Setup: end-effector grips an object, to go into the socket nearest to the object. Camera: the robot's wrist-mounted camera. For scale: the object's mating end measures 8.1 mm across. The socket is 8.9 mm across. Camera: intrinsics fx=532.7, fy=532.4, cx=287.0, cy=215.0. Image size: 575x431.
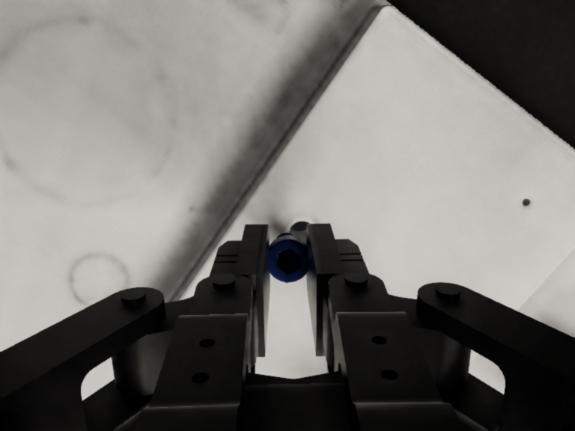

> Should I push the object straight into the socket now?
No. Swing the object's tail end 12° further from the camera, pivoting on its leading end. Shift the object 5.8 mm to the right and 1.3 mm nearer to the camera. Then slide it straight in.
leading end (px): (286, 244)
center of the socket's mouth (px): (302, 233)
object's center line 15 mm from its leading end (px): (287, 252)
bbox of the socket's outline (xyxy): [288, 221, 314, 245]
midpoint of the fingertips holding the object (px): (288, 264)
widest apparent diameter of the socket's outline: 26 px
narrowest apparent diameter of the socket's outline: 24 px
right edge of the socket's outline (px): (314, 231)
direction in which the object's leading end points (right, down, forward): [-0.02, -0.12, 0.99]
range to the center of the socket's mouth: 18.4 cm
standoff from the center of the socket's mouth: 4.1 mm
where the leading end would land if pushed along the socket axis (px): (285, 239)
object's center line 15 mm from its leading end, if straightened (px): (288, 262)
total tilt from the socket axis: 12°
